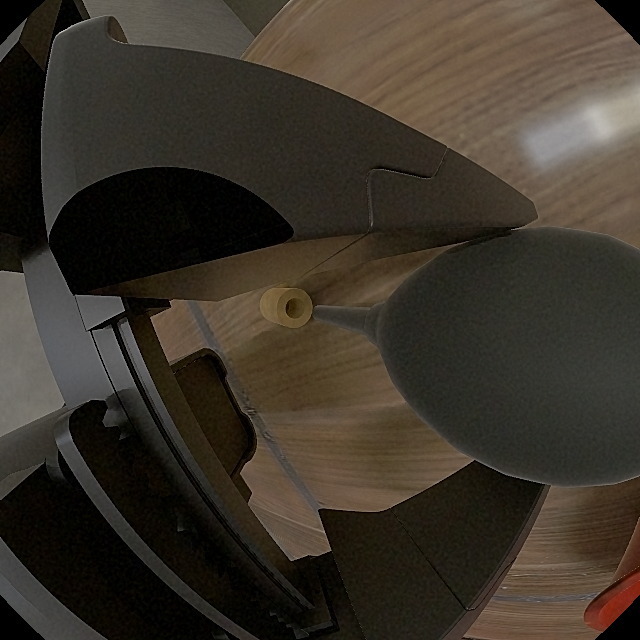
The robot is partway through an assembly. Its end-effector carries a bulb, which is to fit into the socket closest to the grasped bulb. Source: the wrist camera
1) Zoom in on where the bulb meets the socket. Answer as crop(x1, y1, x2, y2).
crop(280, 260, 380, 360)
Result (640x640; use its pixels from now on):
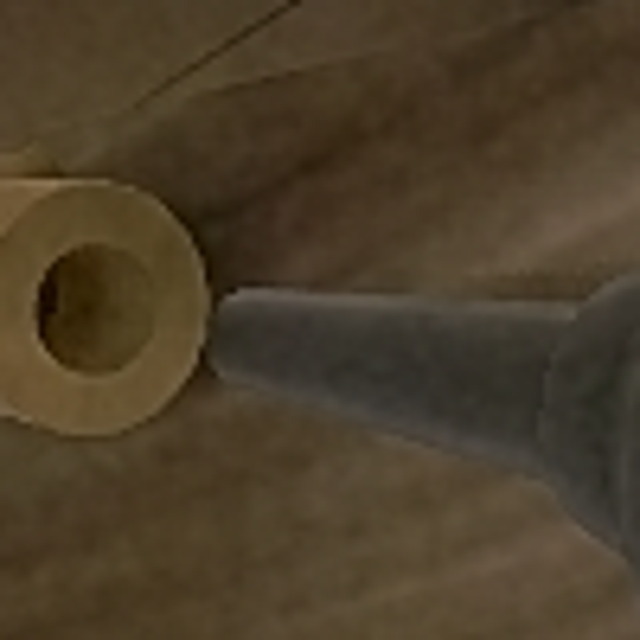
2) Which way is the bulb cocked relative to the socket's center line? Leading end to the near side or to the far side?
Near side
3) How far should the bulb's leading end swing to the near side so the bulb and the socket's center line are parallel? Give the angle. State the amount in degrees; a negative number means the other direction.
-4
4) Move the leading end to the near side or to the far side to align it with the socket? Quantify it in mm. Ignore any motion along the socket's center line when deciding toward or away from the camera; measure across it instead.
Near side, 5 mm
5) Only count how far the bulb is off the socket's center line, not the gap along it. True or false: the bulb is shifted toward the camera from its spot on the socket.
False
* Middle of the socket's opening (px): [96, 309]
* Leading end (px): [240, 337]
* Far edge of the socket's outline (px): [155, 319]
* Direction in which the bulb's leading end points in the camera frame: [-0.55, -0.11, 0.83]
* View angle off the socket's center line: 24°
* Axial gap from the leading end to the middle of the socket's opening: 12 mm
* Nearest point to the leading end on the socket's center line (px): [168, 322]
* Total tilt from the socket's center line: 4°
